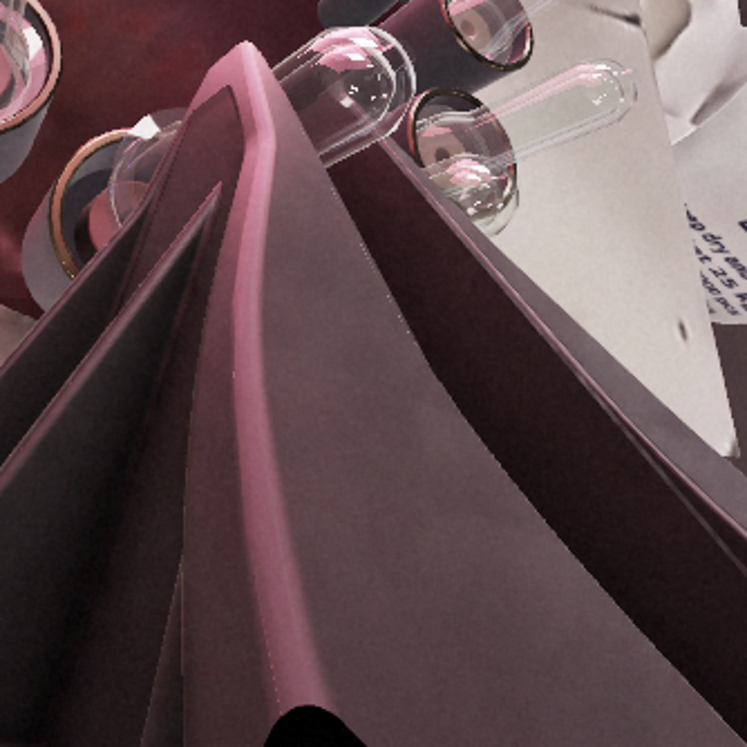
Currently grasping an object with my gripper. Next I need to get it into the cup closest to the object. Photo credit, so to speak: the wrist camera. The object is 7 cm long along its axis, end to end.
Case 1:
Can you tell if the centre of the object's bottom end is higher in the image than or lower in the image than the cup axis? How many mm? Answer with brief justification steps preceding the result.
Leading end at x=164, y=203, cup at x=145, y=214
Gap along the axis ≈ 4.4 mm
Pushed straight in, it lands at x=157, y=208
Its miss has a component of 7.7 px toward the top of the picture
Scale that way ≈ 4.7 px/mm
Offset = 7.7 / 4.7 = 1.6 mm
Final answer: Higher, 1.6 mm

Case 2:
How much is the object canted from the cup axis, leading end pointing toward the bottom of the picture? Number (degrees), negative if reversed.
1
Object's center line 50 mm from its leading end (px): x=305, y=114
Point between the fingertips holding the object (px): x=276, y=79
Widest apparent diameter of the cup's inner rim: 163 px
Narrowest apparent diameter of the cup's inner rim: 154 px
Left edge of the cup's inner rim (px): x=62, y=205
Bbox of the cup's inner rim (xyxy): [62, 138, 220, 299]
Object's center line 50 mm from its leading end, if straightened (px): x=278, y=116
